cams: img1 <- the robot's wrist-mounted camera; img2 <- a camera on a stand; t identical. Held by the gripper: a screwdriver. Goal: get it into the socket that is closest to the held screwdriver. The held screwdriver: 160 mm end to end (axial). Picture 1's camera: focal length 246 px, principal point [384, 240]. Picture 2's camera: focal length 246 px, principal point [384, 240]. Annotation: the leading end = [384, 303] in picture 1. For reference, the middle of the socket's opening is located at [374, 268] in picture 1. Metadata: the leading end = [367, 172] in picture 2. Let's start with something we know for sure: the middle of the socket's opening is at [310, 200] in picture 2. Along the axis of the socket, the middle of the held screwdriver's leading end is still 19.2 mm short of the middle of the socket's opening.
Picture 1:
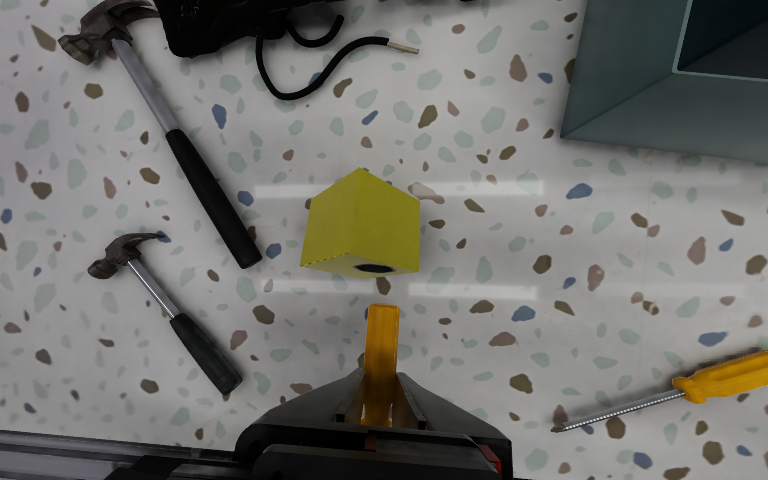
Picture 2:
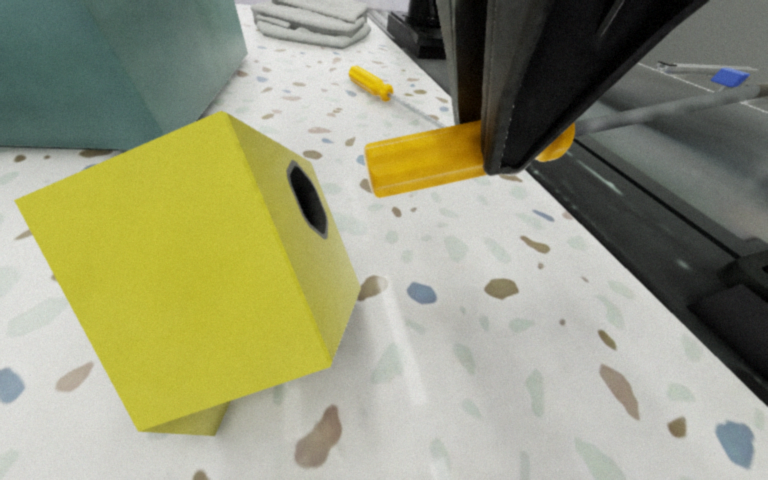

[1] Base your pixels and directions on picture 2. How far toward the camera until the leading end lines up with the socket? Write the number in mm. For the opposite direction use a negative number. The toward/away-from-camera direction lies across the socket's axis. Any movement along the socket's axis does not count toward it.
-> 7
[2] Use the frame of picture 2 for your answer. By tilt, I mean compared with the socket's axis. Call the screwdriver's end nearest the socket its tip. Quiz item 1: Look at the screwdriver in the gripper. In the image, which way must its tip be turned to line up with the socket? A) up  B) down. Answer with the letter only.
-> B
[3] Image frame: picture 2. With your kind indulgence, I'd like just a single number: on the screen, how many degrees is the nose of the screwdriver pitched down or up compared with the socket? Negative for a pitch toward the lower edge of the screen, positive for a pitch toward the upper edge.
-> +9°
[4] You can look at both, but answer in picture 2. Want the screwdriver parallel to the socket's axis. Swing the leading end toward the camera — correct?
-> No
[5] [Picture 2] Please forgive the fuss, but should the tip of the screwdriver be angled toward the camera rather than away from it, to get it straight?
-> No
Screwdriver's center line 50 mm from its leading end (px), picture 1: [377, 398]
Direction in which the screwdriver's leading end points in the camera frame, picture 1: [0.07, -0.99, 0.14]
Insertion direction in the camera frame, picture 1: [0.06, -0.95, 0.32]
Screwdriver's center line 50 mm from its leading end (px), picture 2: [510, 143]
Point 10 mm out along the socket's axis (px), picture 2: [340, 188]
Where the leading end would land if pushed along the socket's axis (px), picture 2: [314, 193]
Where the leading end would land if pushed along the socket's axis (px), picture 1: [386, 270]
